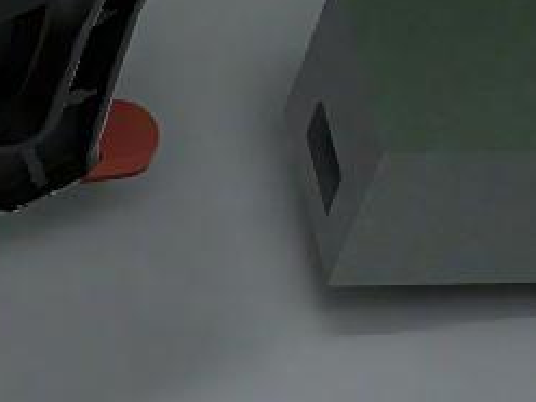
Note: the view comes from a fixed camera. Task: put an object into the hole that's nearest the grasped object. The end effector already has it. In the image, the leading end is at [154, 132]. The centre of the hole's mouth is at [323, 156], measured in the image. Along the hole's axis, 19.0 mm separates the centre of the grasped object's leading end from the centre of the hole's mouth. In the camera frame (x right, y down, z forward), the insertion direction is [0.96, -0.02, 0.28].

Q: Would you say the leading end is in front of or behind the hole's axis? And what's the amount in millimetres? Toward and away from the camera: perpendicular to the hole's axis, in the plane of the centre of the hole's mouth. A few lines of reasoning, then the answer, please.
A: Leading end at [154, 132], hole at [323, 156]
Gap along the axis ≈ 19.0 mm
Pushed straight in, it lands at [301, 132]
Its miss has a component of 22.0 px away from the viewer
Scale that way ≈ 2.59 px/mm
Offset = 22.0 / 2.59 = 8.5 mm
=> Behind, 8.5 mm

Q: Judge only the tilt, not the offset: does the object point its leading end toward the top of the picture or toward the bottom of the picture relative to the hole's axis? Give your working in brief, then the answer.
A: Leading end at [154, 132]
10 mm back along its center line: [80, 141]
If it were straight, that would be at [75, 133]
The difference has a component of 8.6 px toward the bottom of the picture
At about 8.24 px/mm, that's 8.6 / 8.24 = 1.0 mm
Its rear end leans asin(1.0 / 10) = 6° that way, so its leading end points toward the top of the picture
=> Up

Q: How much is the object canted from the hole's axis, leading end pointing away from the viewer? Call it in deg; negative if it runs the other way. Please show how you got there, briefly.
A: If it were straight, the object would be seen about 74° from end-on
It's seen about 65° from end-on
Its rear end leans 74 - 65 = 9° toward the viewer, so its leading end points away from the viewer
=> 9

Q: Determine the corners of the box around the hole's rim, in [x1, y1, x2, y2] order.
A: [305, 95, 342, 216]

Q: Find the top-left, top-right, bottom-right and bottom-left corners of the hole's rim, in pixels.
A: [320, 95], [342, 179], [326, 216], [305, 133]

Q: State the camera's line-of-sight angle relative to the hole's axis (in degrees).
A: 71°

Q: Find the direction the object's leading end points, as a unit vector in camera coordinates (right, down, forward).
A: [0.90, -0.13, 0.42]

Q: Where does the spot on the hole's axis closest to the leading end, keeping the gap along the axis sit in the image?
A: [174, 157]
